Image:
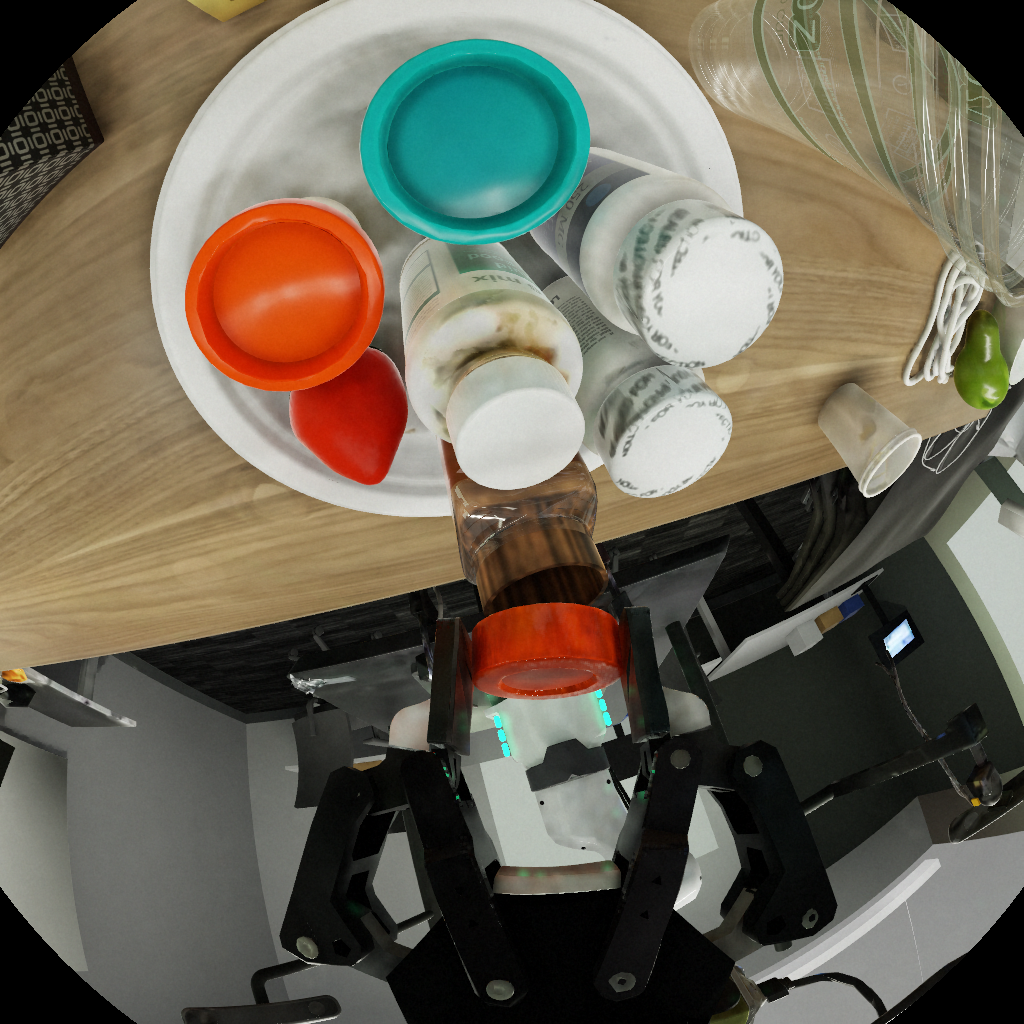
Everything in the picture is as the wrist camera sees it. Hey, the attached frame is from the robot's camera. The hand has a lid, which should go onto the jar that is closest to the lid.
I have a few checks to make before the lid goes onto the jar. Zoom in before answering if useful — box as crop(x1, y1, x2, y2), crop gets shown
crop(410, 480, 650, 720)
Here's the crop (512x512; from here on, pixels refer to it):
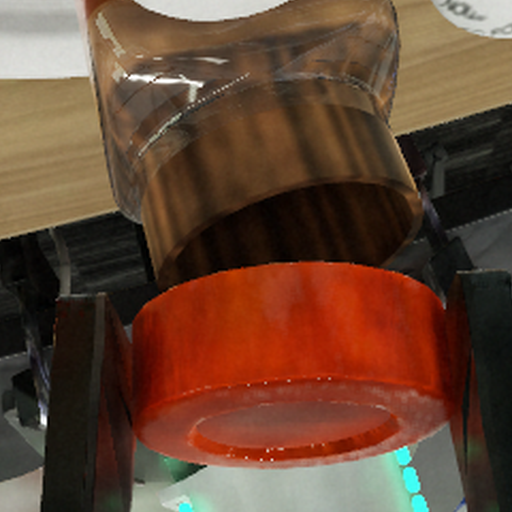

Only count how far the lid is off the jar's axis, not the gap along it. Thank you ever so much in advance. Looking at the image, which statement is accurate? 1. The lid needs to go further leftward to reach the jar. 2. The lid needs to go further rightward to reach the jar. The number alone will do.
2

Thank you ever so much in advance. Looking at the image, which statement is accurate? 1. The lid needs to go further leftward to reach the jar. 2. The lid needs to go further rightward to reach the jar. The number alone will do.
2

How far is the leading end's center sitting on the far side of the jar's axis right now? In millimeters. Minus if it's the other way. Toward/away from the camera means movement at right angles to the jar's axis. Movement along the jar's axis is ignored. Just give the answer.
11.2

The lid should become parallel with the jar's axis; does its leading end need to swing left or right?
Left

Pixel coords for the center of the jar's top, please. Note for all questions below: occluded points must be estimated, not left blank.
(294, 255)

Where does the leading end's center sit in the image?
(288, 330)

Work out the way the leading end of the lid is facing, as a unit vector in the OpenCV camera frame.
[-0.02, -0.78, 0.62]

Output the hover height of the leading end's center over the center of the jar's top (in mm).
5.5

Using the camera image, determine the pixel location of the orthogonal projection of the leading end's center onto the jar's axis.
(306, 291)

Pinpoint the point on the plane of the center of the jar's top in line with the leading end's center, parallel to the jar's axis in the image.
(277, 296)

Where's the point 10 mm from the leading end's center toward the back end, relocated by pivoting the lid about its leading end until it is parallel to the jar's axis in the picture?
(308, 394)
